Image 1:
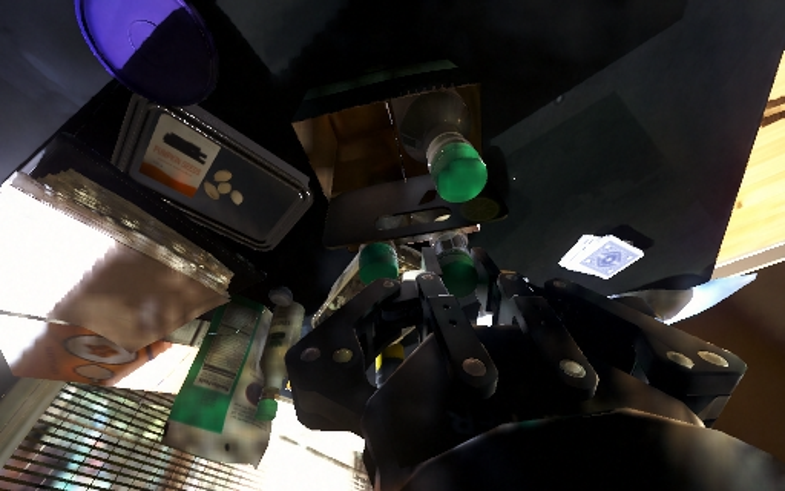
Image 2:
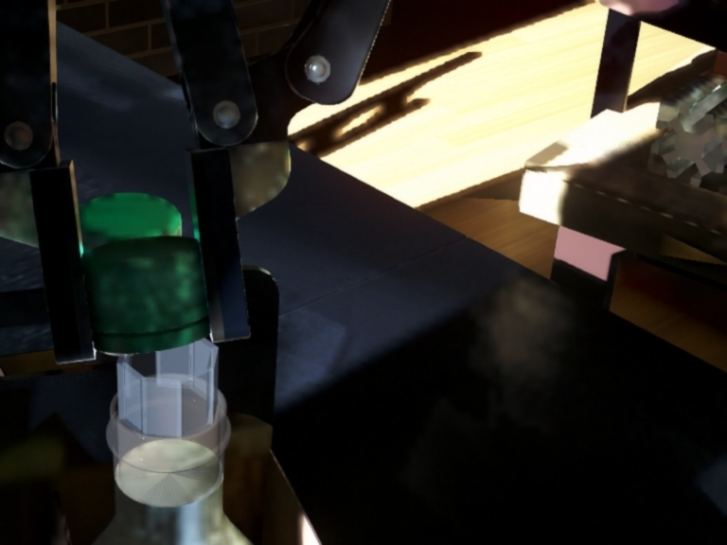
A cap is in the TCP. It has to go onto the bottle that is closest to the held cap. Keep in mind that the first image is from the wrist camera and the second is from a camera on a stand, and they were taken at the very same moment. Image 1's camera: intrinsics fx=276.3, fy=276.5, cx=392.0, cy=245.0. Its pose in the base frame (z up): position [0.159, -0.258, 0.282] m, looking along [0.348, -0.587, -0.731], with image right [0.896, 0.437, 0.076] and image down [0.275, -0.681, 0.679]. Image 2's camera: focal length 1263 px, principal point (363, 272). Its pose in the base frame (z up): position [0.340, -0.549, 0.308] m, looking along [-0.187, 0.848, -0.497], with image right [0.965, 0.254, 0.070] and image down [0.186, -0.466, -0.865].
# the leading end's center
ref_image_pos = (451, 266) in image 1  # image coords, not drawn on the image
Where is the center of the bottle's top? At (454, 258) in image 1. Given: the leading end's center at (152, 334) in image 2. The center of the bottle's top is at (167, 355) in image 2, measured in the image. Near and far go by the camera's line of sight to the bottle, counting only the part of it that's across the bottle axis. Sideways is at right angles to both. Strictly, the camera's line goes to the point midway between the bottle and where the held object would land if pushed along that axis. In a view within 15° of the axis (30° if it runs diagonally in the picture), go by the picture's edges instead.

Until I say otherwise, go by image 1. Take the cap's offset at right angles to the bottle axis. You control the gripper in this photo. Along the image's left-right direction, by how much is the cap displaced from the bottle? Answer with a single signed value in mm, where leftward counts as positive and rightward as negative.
+3.1 mm
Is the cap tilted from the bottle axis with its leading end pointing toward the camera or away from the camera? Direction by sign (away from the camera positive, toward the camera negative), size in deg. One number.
18
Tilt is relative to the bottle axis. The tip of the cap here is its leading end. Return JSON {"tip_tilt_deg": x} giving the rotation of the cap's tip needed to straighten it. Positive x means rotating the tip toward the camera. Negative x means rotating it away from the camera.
{"tip_tilt_deg": 18}
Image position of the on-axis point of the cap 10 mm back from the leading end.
(454, 275)
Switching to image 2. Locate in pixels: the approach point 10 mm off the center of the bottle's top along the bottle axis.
(167, 313)
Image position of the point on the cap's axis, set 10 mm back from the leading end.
(145, 286)
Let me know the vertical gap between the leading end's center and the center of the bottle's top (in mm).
5.6
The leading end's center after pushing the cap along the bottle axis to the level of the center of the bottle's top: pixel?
(152, 357)
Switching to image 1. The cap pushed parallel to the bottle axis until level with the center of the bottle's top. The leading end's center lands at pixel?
(449, 259)
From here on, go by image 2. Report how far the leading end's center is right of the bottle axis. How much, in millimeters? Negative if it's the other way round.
-3.0
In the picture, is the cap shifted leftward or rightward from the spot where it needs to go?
It's shifted leftward.
